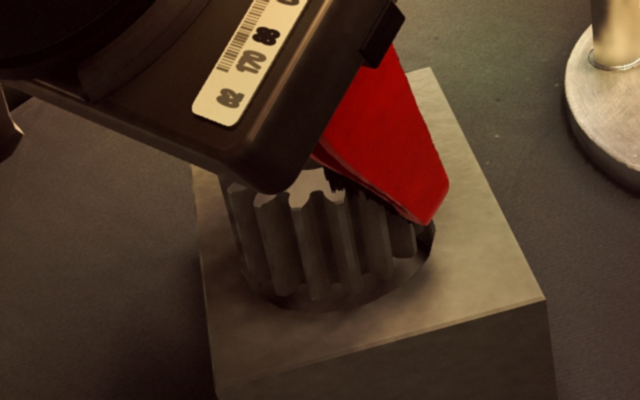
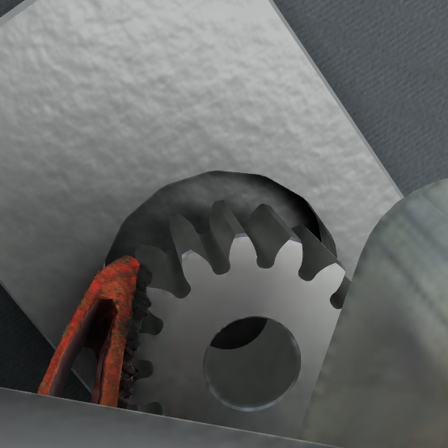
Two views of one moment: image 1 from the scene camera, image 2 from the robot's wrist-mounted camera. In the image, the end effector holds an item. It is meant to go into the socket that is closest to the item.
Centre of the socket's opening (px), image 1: (336,242)
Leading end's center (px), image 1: (331,238)
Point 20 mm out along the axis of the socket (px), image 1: (318,175)
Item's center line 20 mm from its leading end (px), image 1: (316,168)
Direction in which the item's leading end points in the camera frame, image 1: [0.16, 0.79, 0.59]
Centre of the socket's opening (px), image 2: (223,288)
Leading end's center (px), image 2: (229,310)
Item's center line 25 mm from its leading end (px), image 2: (252,363)
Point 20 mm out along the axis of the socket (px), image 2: (235,330)
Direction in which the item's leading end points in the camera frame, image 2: [-0.15, -0.14, 0.98]
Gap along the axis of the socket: 4 mm
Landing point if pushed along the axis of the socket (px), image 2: (227,302)
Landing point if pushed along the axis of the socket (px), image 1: (334,250)
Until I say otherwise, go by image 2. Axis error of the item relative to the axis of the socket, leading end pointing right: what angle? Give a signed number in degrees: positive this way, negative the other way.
-3
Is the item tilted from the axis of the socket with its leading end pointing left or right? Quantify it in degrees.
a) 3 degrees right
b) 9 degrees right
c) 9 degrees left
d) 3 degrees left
d
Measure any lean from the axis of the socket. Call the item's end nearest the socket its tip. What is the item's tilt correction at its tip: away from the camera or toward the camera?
The tip needs 2° toward the camera.
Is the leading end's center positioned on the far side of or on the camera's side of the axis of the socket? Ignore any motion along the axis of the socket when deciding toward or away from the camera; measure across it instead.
Far side
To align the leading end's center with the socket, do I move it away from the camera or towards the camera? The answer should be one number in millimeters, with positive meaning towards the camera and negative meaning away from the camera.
3
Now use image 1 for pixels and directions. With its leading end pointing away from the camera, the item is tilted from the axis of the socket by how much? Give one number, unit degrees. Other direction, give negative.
-1
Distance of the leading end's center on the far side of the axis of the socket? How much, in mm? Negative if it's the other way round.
-3
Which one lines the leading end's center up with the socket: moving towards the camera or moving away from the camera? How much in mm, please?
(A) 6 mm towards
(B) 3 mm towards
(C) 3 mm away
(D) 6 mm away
C
